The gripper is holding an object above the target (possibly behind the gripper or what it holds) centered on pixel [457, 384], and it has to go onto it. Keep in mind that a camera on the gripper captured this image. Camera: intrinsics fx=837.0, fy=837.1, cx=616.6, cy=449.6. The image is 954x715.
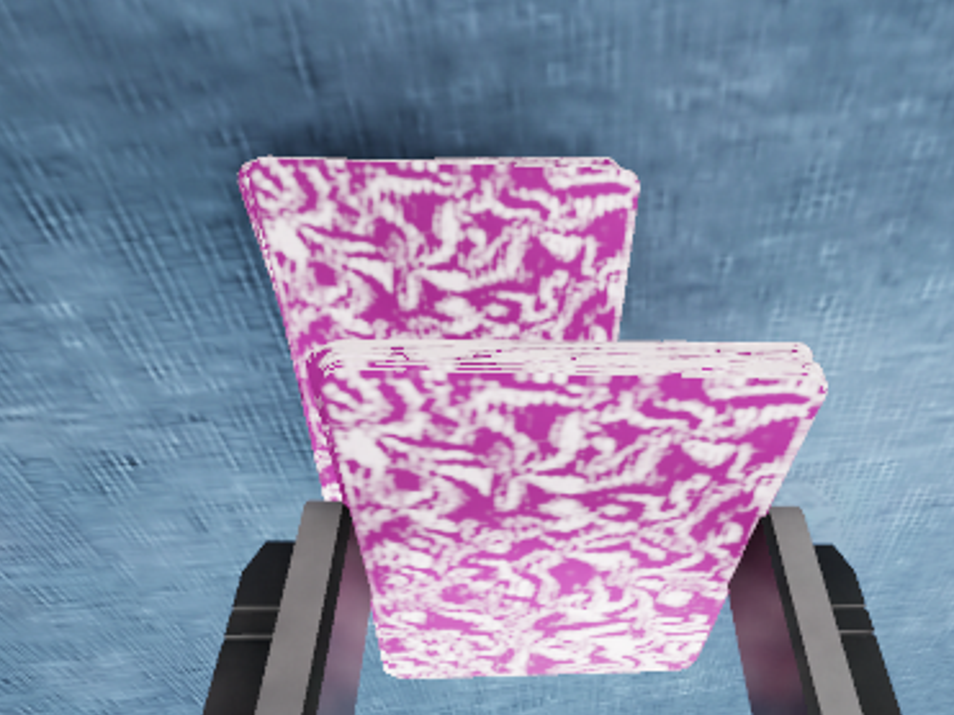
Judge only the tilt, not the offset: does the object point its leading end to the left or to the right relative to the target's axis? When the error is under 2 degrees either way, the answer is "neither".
neither
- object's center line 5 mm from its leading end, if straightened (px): (560, 563)
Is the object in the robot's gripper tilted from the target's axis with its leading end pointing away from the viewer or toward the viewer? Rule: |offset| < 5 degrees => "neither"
neither
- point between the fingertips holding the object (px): (558, 553)
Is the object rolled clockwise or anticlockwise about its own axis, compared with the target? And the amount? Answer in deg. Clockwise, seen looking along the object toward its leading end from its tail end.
0 degrees
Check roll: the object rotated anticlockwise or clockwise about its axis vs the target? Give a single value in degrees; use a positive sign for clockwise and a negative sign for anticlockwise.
0
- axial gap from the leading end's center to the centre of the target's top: 38.5 mm
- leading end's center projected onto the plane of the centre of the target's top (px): (546, 361)
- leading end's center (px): (558, 535)
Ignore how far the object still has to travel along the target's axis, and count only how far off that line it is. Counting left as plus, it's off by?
-16.4 mm
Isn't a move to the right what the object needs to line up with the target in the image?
No
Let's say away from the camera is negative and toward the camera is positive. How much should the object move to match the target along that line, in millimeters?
-5.6 mm
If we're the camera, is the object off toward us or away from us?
toward us
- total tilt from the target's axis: 4 degrees
